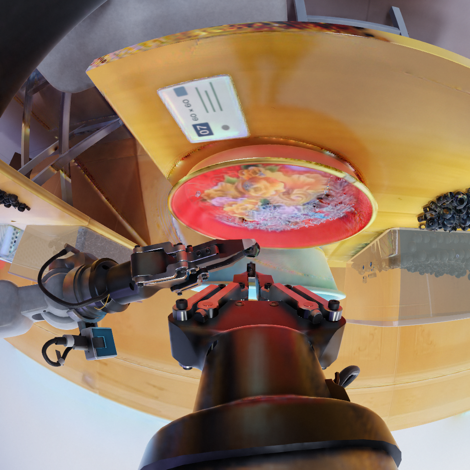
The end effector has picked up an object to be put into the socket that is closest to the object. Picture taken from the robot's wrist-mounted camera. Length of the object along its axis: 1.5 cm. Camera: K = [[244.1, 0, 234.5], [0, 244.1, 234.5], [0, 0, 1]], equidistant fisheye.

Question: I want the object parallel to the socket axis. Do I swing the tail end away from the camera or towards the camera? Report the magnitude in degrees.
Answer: Unclear from this view: somewhere between 9 deg towards and 20 deg away. A closer look or another angle would help.
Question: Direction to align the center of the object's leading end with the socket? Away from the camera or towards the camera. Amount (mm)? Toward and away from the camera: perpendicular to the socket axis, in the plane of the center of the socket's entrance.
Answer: Can't tell exactly from this view: probably between 1.0 mm away and 20.0 mm away. A closer look or another angle would help.
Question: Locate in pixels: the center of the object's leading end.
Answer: x=251, y=261
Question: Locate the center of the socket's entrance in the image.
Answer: x=250, y=256
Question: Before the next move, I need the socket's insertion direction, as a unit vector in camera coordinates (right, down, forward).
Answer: [0.09, -0.95, 0.30]
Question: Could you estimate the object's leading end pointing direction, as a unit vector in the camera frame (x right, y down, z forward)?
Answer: [0.02, -0.95, 0.31]
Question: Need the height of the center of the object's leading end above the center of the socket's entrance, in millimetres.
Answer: 6.3 mm
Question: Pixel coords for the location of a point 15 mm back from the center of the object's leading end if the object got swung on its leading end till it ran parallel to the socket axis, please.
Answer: x=250, y=277
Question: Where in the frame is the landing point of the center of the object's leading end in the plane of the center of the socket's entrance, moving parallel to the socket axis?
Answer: x=251, y=255
